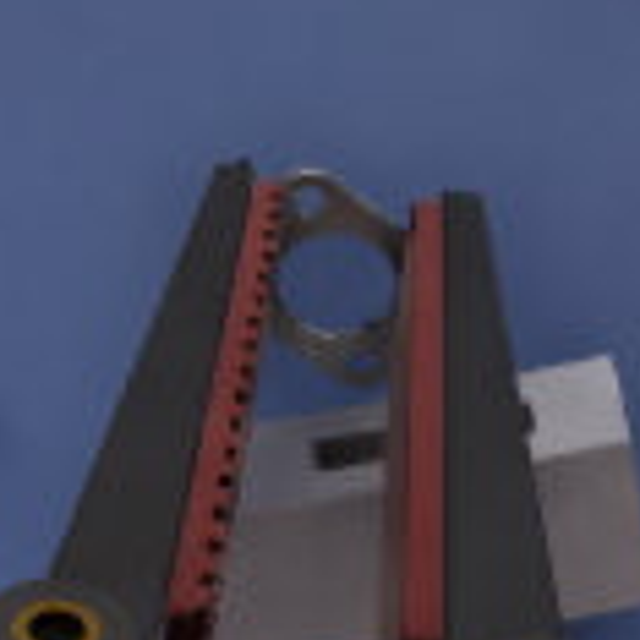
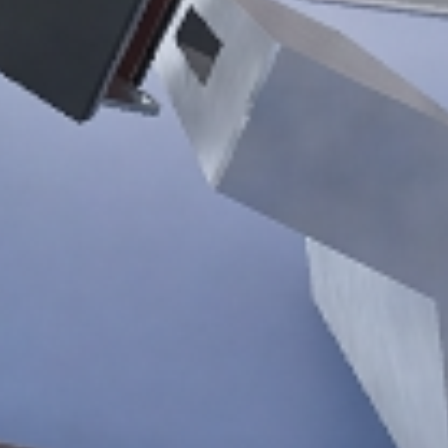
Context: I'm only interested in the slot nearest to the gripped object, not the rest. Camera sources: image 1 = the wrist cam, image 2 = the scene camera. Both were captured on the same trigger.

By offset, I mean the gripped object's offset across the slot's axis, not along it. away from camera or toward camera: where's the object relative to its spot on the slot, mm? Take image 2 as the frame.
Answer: toward camera, 3.8 mm
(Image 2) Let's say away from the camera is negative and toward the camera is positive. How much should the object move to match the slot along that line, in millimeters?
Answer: -3.8 mm
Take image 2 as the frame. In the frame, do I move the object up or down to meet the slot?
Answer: up
